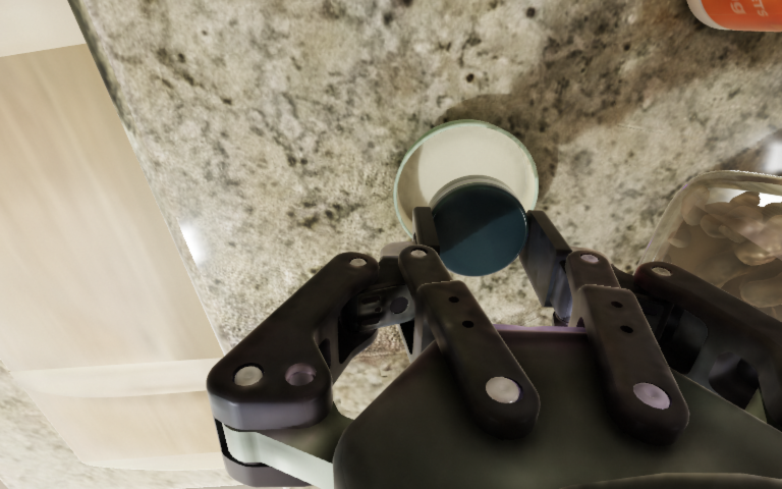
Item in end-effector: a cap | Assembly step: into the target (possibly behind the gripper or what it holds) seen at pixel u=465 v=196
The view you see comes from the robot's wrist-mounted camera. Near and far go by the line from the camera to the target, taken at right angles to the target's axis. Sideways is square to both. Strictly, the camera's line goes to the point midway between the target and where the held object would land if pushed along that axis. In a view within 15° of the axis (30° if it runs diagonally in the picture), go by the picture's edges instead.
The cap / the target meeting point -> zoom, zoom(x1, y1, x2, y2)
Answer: zoom(320, 40, 630, 350)
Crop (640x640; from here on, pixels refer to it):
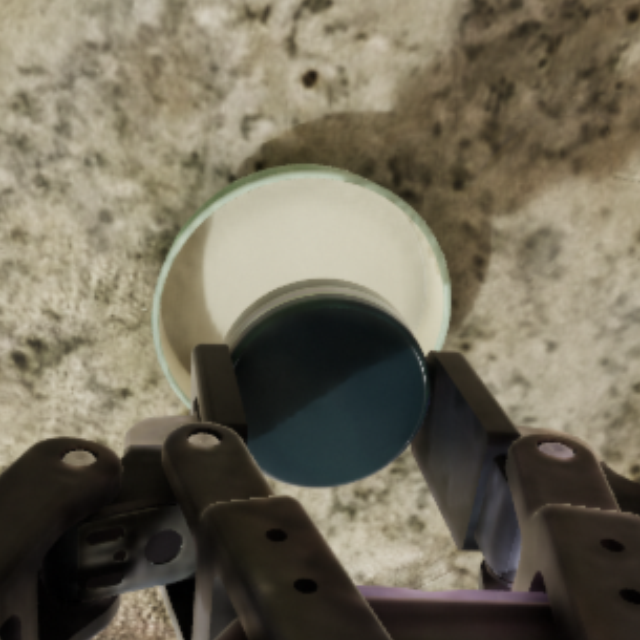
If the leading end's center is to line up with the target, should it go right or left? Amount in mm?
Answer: 0.4 mm right
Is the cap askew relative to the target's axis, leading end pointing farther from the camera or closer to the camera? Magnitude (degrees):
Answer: 1 degree farther
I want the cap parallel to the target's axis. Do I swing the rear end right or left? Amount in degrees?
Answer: 1 degree right
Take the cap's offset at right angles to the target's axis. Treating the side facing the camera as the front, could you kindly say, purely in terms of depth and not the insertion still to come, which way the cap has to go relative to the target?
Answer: Toward the back
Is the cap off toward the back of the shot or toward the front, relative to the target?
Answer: Toward the front
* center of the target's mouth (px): (300, 321)
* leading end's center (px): (315, 372)
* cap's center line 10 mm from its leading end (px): (321, 394)
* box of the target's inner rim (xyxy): [159, 178, 444, 444]
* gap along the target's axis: 39.9 mm
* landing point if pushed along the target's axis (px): (291, 302)
